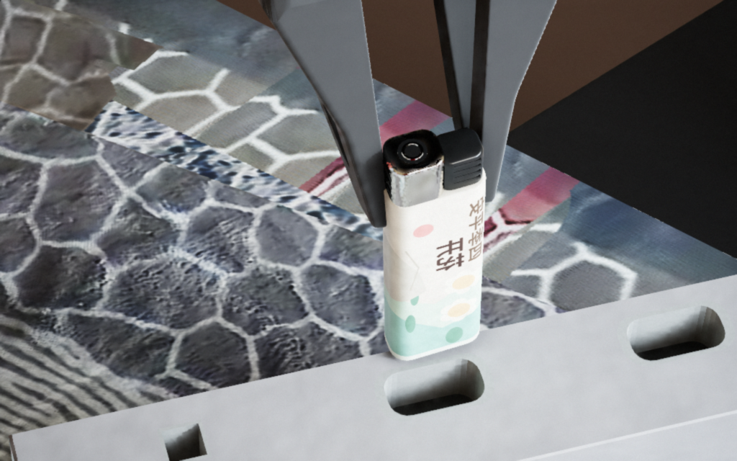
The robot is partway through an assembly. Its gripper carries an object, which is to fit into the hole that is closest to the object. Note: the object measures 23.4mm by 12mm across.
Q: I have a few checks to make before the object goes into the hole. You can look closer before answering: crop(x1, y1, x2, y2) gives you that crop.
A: crop(250, 71, 640, 461)
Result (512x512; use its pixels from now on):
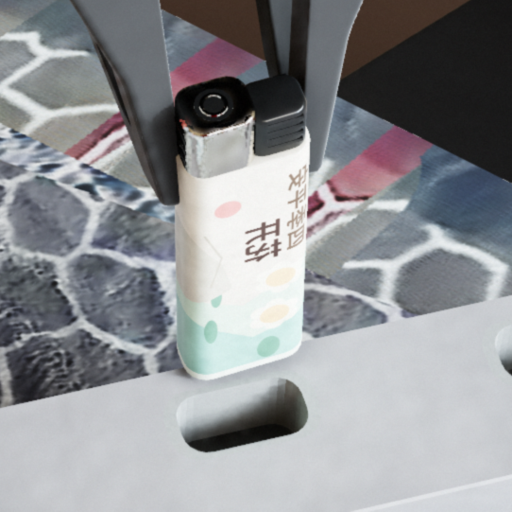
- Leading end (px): [239, 344]
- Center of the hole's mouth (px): [242, 414]
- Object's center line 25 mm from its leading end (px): [240, 273]
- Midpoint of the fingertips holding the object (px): [233, 175]
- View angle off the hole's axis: 33 deg
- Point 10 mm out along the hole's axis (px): [244, 384]
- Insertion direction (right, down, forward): [-0.02, 0.60, 0.80]
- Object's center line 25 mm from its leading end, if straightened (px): [245, 267]
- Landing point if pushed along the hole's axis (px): [238, 350]

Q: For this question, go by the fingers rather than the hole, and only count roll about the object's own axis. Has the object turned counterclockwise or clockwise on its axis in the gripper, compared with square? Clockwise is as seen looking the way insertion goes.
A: Counterclockwise

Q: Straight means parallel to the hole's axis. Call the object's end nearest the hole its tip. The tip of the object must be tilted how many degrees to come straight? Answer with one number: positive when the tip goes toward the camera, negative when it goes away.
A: +3°

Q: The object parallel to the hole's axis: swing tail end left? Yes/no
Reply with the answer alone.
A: No

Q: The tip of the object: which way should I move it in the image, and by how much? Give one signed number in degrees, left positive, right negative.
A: 2°

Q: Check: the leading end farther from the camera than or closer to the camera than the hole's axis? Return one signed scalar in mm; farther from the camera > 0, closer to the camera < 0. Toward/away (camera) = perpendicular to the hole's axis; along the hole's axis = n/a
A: 14

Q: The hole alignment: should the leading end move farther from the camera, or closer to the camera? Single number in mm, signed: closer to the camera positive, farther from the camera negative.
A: 14

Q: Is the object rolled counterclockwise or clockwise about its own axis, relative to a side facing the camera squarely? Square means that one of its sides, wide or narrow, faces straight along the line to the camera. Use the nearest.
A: Counterclockwise

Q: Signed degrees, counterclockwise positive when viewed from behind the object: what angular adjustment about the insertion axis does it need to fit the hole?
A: -3
